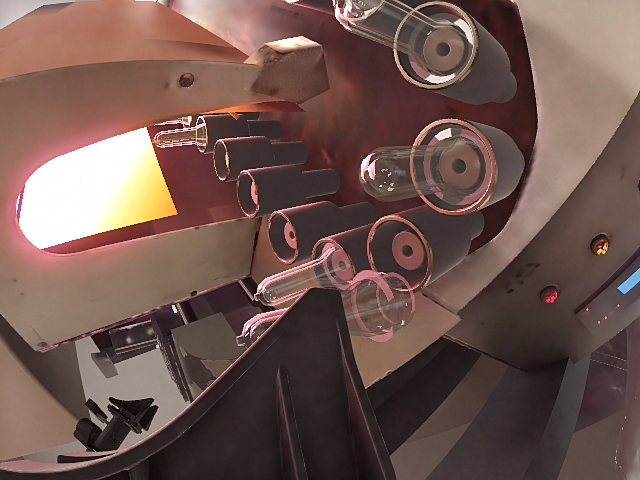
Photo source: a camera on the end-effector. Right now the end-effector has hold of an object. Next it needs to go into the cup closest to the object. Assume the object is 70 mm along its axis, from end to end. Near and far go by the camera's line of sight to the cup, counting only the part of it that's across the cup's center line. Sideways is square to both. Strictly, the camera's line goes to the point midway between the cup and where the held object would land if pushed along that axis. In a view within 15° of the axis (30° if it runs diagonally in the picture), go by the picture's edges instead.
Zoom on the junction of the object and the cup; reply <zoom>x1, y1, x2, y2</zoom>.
<zoom>140, 110, 510, 480</zoom>
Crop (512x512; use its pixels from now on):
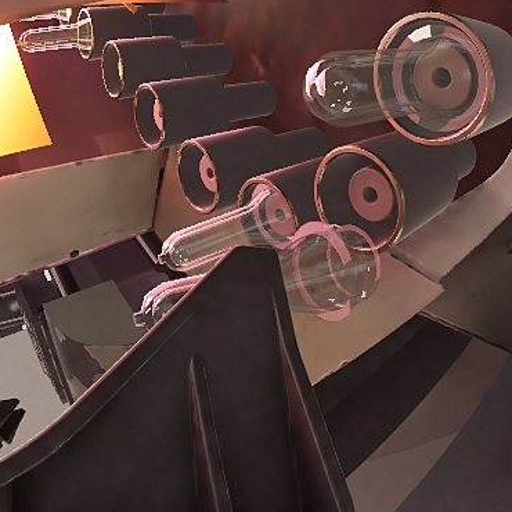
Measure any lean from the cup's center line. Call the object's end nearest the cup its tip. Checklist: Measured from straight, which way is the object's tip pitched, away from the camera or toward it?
The tip is pitched 4° toward the camera.
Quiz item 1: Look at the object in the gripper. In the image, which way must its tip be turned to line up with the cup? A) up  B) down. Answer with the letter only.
A
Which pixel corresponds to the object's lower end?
(352, 262)
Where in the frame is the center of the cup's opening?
(355, 202)
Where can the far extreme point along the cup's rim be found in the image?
(325, 220)
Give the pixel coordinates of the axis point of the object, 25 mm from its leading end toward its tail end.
(288, 282)
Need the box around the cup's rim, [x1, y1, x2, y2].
[318, 153, 397, 248]
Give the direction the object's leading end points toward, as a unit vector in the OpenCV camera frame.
[0.87, -0.11, 0.49]
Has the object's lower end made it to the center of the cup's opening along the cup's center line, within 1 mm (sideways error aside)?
no
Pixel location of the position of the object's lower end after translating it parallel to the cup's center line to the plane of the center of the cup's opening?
(374, 249)
